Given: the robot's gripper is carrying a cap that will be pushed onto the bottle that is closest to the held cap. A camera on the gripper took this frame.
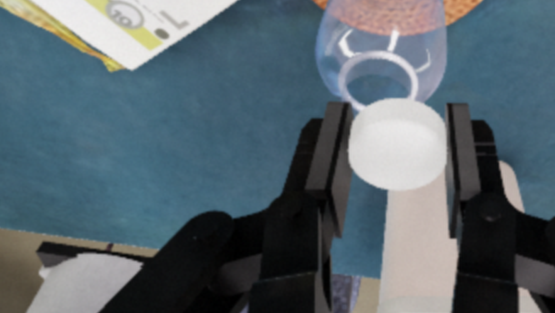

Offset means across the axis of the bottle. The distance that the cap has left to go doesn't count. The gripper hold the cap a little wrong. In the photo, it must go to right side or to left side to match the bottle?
Left side
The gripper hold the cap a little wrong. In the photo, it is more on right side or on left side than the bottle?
Right side
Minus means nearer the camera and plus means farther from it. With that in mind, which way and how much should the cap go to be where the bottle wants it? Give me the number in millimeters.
+2.6 mm
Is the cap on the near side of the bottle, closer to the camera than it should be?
Yes
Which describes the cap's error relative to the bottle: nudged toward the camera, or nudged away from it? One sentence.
It's nudged toward the camera.
